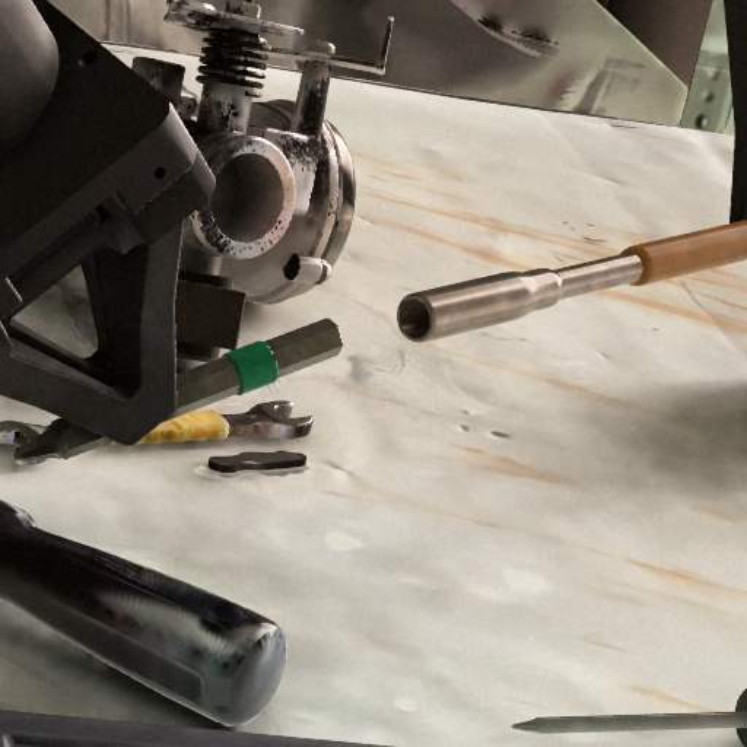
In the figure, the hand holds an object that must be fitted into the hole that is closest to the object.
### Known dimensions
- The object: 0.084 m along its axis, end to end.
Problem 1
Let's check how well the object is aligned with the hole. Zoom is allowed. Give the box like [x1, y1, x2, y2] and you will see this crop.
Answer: [180, 200, 490, 510]
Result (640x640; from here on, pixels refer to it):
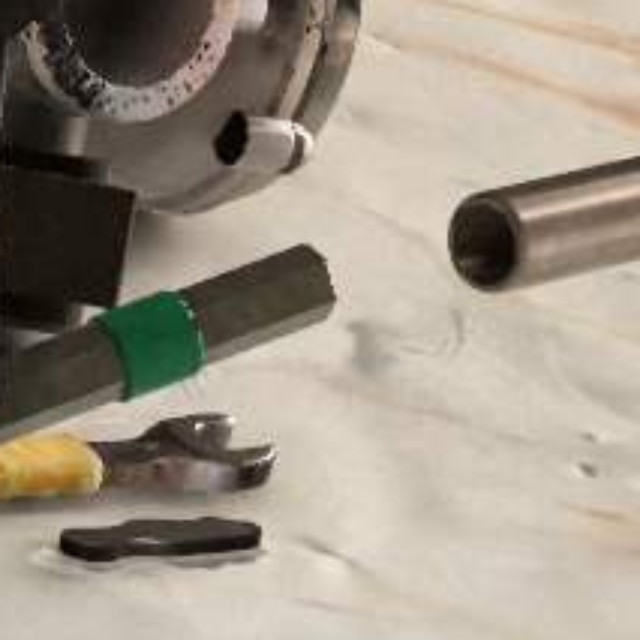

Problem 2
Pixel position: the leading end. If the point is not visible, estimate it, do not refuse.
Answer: (321, 279)

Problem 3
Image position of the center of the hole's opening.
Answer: (484, 245)

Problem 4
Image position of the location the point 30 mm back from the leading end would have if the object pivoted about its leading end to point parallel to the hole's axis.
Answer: (137, 323)

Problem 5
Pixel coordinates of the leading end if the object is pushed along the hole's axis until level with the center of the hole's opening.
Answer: (501, 235)

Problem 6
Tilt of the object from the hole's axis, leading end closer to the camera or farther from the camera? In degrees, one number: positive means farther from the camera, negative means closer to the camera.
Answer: -21

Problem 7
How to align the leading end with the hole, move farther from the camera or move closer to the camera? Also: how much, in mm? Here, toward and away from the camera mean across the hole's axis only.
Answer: Farther, 3 mm

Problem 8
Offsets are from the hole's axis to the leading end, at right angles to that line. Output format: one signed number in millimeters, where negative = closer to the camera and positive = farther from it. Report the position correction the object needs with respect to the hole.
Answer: 3

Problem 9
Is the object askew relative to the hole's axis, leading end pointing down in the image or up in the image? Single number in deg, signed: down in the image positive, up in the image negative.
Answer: -7

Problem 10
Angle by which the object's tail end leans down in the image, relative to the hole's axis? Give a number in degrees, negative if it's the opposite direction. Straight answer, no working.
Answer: 7
